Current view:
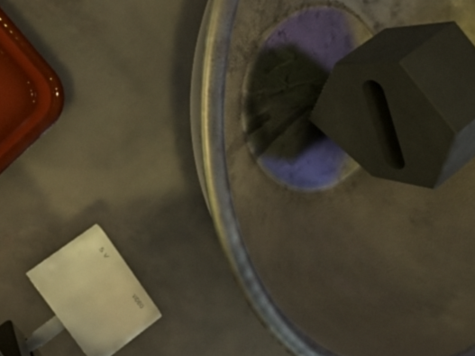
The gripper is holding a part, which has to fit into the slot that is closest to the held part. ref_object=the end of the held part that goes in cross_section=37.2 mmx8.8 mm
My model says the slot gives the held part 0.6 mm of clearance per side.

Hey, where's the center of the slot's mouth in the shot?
(383, 126)
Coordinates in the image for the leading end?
(129, 270)
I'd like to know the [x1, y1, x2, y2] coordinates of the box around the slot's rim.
[362, 79, 404, 169]
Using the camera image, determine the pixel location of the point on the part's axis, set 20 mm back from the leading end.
(78, 308)
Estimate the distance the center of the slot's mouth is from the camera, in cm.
21.5 cm
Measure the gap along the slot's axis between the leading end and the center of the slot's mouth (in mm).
108.2
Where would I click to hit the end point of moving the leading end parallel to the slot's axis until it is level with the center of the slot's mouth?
(363, 98)
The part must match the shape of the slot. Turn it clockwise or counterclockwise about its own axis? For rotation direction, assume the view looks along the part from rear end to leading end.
clockwise
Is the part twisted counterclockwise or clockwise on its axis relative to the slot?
counterclockwise
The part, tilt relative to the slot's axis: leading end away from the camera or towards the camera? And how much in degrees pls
1 degree towards
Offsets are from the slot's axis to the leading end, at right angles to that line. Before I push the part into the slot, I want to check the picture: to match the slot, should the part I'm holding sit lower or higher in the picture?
lower
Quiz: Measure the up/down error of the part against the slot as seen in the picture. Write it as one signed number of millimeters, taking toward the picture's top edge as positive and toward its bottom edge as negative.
+12.8 mm
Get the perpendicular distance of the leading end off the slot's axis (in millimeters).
12.8
